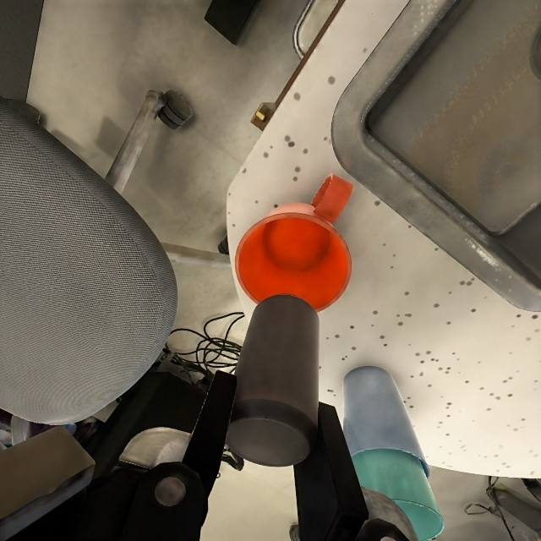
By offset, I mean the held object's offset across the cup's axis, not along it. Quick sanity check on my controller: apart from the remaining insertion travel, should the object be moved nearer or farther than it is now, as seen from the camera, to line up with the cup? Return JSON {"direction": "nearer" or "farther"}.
{"direction": "nearer"}
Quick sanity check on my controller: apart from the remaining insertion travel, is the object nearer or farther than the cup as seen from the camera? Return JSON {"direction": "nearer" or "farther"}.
{"direction": "farther"}
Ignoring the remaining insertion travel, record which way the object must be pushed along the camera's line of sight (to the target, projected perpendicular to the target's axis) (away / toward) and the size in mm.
Toward, 5.7 mm
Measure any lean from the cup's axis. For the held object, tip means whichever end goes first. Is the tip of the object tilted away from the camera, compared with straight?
No
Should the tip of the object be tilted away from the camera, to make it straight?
Yes
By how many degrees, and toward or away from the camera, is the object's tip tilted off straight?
3 degrees, toward the camera.
